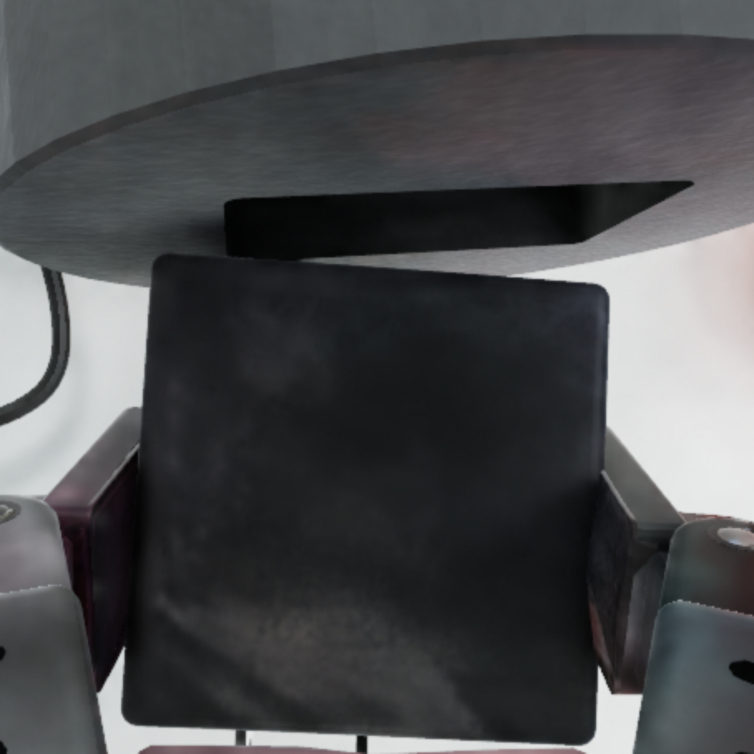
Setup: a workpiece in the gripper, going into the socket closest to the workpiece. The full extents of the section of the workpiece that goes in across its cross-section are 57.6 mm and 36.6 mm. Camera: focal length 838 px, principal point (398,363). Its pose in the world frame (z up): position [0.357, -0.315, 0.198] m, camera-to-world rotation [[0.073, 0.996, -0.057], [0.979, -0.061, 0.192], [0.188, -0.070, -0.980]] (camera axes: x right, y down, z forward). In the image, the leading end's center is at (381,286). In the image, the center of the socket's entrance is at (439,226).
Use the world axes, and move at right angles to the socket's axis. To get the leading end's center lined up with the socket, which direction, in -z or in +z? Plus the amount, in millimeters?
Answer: +z, 4 mm
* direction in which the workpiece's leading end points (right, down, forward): [0.07, -1.00, 0.07]
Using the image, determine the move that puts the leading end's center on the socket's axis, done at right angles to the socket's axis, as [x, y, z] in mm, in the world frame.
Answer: [-0.2, 8.3, 3.8]
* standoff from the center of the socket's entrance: 7 mm
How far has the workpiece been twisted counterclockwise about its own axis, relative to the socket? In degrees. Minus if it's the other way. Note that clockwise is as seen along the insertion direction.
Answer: 8
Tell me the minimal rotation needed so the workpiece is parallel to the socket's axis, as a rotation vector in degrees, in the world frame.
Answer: [0, -1, 9]
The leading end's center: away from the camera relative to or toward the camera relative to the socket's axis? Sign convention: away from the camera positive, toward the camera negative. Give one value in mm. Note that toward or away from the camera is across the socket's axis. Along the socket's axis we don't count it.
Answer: 2
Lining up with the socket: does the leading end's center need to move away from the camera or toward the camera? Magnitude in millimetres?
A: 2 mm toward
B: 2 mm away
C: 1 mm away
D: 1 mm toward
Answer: A
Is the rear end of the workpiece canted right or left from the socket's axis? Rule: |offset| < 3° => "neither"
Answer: left
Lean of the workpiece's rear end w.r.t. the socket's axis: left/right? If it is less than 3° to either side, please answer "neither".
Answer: left
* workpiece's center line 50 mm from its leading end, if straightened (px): (415,641)
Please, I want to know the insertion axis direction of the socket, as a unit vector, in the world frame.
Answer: [-1.00, -0.02, 0.00]
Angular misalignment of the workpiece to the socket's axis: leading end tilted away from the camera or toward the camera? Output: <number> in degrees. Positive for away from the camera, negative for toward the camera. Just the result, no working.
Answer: 1
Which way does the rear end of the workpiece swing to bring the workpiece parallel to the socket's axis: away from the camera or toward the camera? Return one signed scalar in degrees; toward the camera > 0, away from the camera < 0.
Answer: -1
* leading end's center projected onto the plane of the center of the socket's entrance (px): (377,235)
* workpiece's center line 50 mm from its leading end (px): (356,643)
